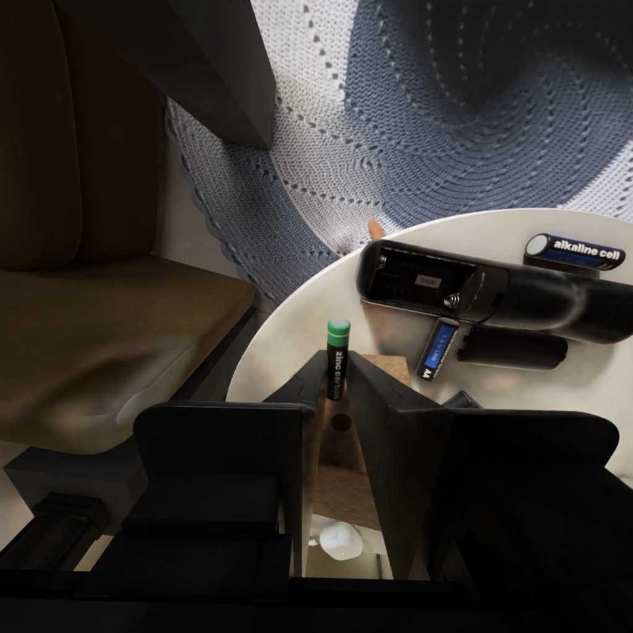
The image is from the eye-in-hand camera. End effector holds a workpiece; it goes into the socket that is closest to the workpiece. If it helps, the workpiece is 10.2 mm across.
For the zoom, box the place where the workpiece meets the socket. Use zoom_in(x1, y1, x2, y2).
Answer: zoom_in(270, 300, 410, 440)
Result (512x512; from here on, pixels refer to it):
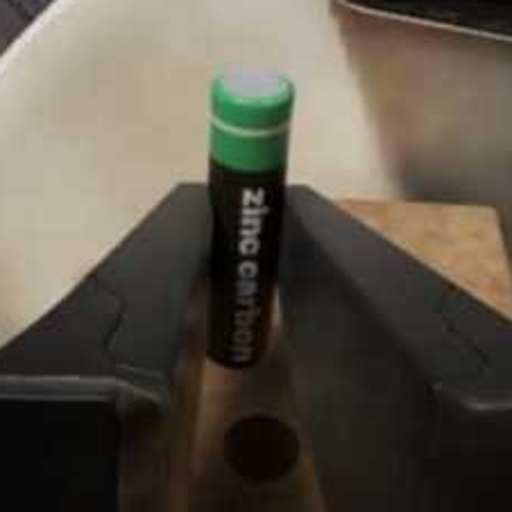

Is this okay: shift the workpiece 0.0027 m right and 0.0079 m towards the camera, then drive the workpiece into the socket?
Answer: No. Tilt the workpiece's rear end 6 degrees left, pivoting on its leading end. Then make that move, and push it straight in.

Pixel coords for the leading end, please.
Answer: [234, 350]

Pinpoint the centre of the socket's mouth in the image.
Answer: [260, 447]

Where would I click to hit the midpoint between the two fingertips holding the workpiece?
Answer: [233, 219]

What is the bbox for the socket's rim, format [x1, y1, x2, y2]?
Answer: [221, 415, 300, 482]

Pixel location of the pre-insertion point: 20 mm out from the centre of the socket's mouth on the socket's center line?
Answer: [253, 340]

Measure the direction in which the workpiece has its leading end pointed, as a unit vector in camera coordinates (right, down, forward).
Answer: [-0.02, 0.91, 0.42]

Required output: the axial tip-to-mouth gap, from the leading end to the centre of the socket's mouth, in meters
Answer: 0.0106

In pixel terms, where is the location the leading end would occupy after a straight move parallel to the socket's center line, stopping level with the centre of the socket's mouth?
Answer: [238, 403]
